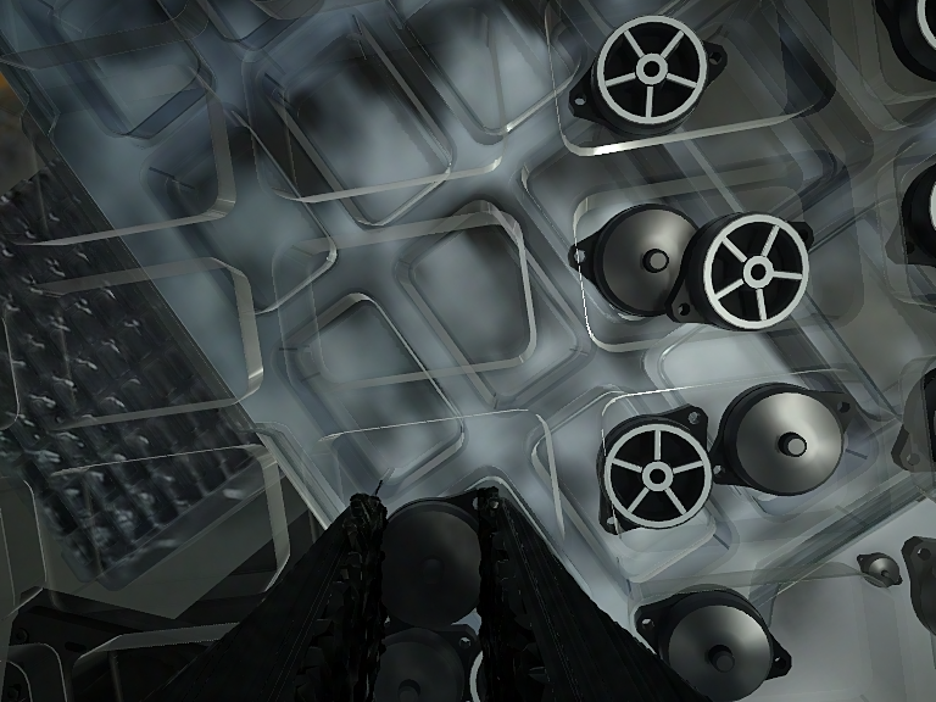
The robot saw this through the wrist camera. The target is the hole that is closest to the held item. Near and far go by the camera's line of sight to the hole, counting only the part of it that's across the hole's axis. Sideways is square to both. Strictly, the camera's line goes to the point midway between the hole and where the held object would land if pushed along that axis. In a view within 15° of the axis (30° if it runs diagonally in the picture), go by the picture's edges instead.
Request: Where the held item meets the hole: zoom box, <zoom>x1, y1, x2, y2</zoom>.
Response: <zoom>120, 162, 660, 702</zoom>
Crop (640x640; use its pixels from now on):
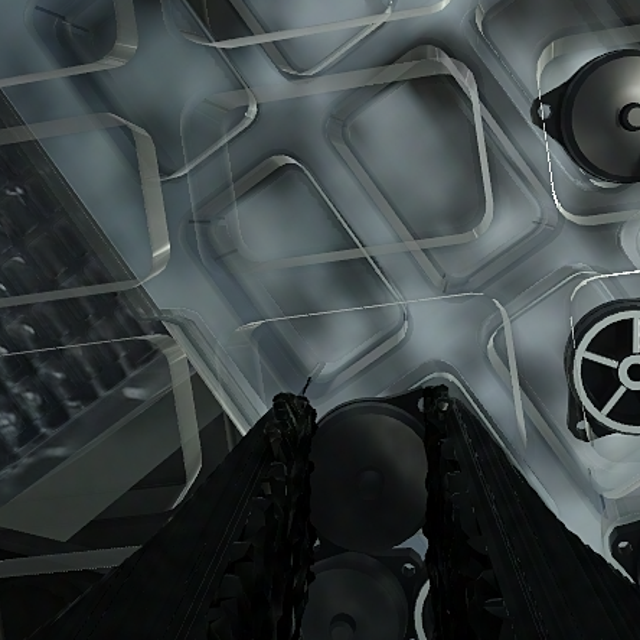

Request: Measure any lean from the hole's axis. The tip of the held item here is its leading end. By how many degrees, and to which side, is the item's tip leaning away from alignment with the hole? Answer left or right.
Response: 5 degrees, left

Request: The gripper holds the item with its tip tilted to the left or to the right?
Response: The tip is tilted to the left.

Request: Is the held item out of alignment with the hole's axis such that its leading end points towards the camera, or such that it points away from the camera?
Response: away

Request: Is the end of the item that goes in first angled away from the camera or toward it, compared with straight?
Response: away

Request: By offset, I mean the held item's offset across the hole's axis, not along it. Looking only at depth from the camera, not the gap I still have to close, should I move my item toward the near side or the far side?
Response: Toward the near side.

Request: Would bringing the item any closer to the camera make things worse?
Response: No
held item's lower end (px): (369, 469)
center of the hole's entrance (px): (371, 400)
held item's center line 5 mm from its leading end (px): (369, 478)
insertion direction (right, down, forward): [0.09, -0.04, 0.99]
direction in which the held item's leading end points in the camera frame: [-0.06, 0.09, 0.99]
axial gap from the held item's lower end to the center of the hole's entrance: 4.9 mm
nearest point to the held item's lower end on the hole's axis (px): (366, 411)
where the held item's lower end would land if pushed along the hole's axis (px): (374, 456)
